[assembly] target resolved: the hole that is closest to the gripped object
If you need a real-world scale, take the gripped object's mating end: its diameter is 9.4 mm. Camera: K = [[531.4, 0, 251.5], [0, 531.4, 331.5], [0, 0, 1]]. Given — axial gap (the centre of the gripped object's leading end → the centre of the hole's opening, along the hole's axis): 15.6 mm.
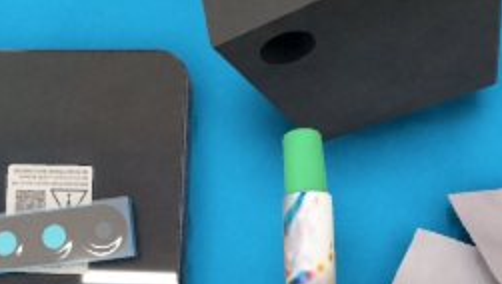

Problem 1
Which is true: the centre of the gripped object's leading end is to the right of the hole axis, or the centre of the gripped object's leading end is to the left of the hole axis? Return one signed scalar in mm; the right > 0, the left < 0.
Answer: -0.3
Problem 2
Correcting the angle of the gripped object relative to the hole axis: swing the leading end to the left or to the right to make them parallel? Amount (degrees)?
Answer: 8° left
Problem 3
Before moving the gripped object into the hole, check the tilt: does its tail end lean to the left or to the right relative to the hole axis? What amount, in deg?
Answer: 8° left
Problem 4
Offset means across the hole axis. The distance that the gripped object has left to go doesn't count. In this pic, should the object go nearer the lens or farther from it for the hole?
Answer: Nearer
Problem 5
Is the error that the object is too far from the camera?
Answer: Yes
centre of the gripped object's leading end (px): (302, 134)
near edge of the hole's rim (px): (284, 32)
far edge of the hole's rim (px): (290, 62)
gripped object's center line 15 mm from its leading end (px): (305, 213)
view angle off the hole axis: 62°
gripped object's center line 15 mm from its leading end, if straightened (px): (316, 211)
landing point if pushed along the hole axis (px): (286, 53)
